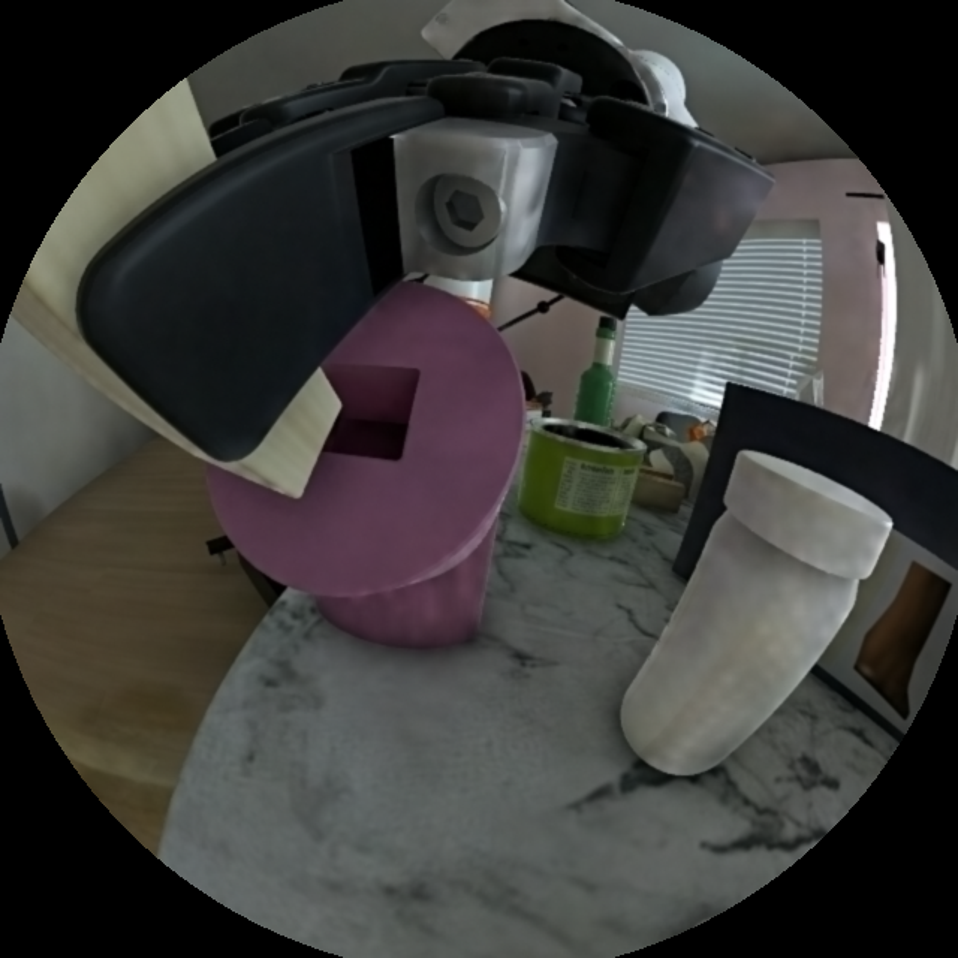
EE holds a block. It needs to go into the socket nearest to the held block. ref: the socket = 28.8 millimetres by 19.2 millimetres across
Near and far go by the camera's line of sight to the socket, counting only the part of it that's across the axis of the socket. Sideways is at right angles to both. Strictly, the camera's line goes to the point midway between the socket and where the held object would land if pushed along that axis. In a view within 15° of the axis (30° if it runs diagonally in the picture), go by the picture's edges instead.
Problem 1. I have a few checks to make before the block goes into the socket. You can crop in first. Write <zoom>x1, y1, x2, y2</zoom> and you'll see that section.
<zoom>200, 260, 520, 580</zoom>
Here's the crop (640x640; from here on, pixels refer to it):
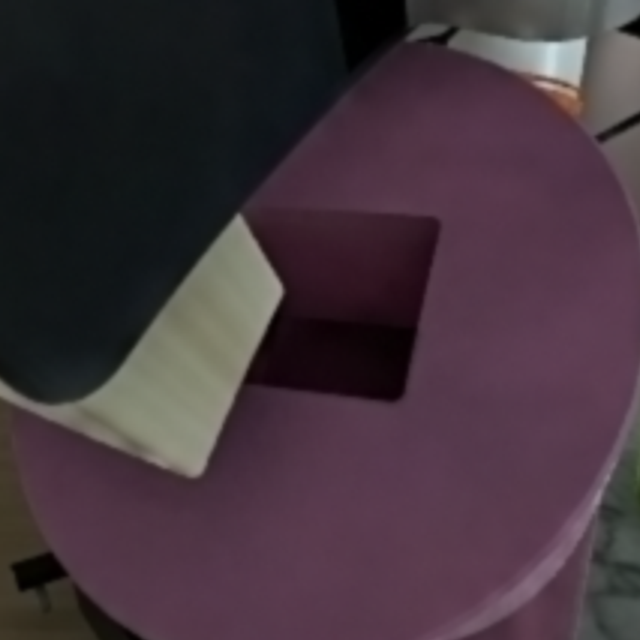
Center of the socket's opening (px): x=281, y=292
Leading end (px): x=119, y=342
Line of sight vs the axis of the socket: 34°
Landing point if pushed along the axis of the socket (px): x=199, y=397
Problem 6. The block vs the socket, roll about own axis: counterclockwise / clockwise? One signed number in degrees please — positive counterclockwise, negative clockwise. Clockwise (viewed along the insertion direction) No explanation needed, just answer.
-9
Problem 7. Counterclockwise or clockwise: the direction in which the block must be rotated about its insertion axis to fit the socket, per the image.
counterclockwise
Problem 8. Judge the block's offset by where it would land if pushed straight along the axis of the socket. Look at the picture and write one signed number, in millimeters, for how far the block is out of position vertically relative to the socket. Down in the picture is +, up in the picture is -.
+12.9 mm
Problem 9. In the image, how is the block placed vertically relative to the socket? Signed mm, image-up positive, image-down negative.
-12.9 mm
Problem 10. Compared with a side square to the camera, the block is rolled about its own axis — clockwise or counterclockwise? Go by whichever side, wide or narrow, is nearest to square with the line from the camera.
Counterclockwise
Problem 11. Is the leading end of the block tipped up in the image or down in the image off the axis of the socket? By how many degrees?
4° down
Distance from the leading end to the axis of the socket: 12.9 mm
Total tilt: 4°
